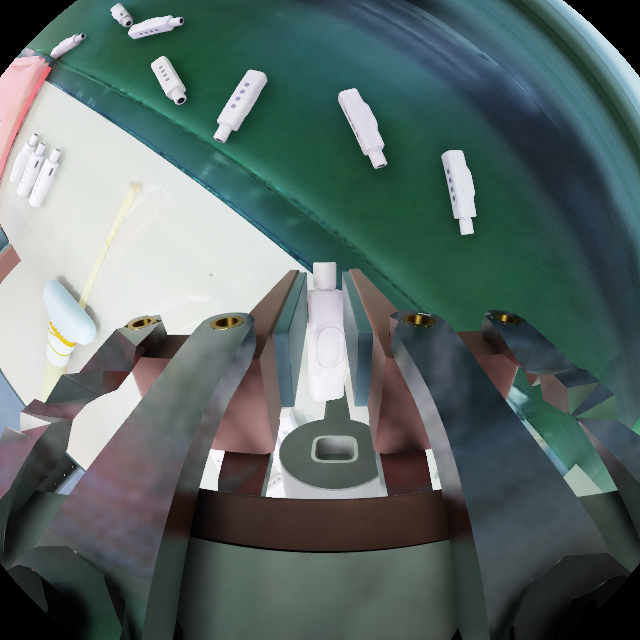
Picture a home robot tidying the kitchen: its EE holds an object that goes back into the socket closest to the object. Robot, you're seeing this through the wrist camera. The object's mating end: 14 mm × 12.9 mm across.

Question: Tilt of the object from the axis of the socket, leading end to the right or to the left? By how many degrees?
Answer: 0°

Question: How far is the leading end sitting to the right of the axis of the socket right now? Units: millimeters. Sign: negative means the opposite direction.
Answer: -4

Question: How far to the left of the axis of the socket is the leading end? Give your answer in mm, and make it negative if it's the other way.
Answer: 4

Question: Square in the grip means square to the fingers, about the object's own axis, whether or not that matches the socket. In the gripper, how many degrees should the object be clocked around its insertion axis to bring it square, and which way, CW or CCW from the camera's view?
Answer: 15° CW

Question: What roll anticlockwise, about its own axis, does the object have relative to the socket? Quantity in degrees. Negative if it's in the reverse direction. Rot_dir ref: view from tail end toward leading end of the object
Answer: 17

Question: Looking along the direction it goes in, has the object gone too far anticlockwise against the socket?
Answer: Yes

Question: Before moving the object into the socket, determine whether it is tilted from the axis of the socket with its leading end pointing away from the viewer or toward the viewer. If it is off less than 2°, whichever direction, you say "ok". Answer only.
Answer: ok

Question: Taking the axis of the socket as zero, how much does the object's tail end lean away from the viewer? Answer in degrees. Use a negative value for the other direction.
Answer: -1

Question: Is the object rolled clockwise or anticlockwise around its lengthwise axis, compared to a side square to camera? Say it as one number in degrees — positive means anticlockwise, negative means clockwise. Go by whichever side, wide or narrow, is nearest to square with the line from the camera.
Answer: 15

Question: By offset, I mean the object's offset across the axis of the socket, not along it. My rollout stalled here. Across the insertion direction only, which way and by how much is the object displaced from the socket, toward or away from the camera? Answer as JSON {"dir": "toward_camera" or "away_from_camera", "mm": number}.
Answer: {"dir": "away_from_camera", "mm": 13}

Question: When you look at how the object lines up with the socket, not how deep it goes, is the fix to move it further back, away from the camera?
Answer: No
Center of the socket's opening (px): (334,448)
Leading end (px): (326,394)
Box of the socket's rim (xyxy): [315, 437, 354, 460]
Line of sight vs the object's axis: 60°
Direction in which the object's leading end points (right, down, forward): [0.02, 0.97, 0.25]
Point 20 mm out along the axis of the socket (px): (335,411)
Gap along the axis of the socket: 21 mm
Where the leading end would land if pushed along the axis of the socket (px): (326,431)
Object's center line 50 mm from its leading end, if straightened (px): (324,279)
